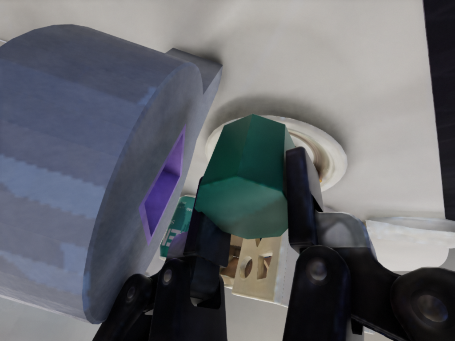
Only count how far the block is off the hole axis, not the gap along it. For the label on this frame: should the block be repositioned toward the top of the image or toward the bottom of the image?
Bottom

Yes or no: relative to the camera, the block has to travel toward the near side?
No

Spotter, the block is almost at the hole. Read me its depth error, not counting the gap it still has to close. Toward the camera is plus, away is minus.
+14 mm
